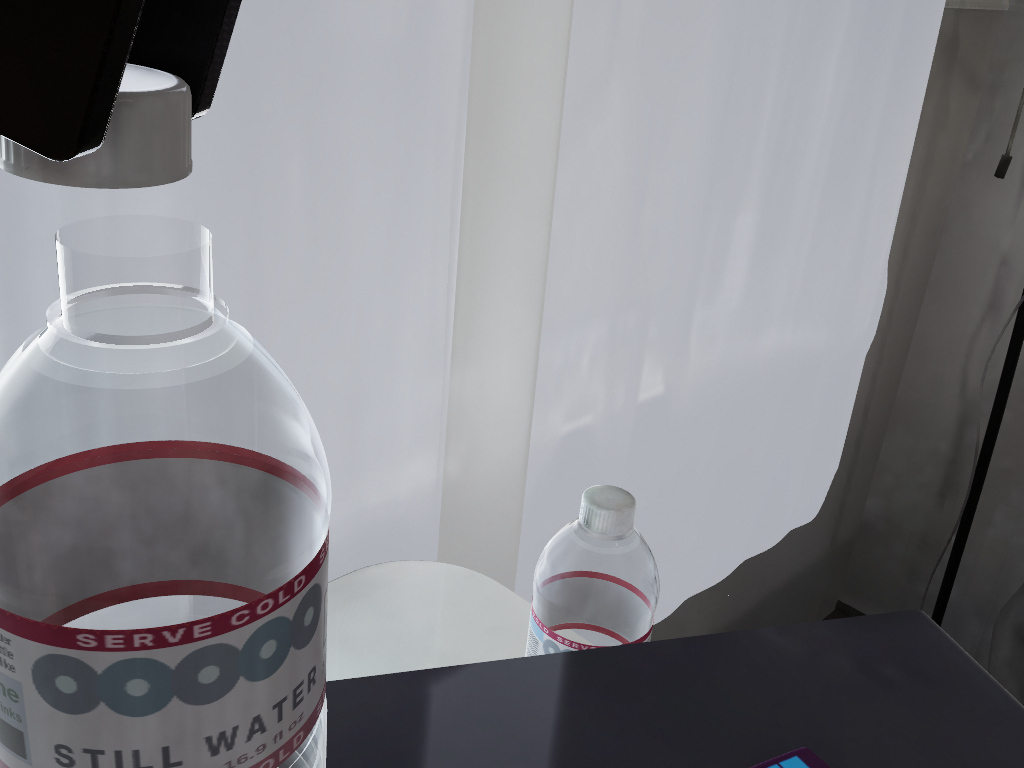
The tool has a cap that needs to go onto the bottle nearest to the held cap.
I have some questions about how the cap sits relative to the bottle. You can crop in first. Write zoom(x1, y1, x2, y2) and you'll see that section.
zoom(0, 20, 410, 430)
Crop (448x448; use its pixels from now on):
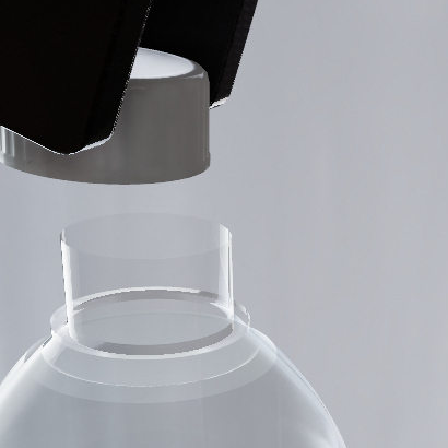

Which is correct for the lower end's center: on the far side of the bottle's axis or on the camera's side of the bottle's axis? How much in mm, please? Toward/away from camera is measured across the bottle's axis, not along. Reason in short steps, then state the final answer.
Lower end at (105, 155), bottle at (152, 314)
Gap along the axis ≈ 25.8 mm
Pushed straight on, it lands at (116, 331)
Its miss has a component of 15.3 px towards the camera
Scale that way ≈ 2.42 px/mm
Offset = 15.3 / 2.42 = 6.3 mm
Answer: 6.3 mm to the camera's side

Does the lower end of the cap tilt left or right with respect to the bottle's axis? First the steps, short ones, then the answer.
Lower end at (105, 155)
10 mm back along its center line: (103, 81)
If it were straight, that would be at (100, 81)
The difference has a component of 2.8 px right
At about 8.08 px/mm, that's 2.8 / 8.08 = 0.3 mm
Its tail end leans asin(0.3 / 10) = 2° that way, so its lower end points left
Answer: Left

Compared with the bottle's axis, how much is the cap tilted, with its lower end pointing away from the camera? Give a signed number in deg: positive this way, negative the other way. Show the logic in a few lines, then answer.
If it were straight, the cap would be seen about 77° from end-on
It's seen about 75° from end-on
Its tail end leans 77 - 75 = 2° towards the camera, so its lower end points away from the camera
Answer: 2

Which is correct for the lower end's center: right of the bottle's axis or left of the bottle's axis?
Left

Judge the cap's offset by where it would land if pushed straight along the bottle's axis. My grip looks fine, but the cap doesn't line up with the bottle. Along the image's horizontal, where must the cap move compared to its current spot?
To the right of it.
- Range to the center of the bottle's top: 18.4 cm
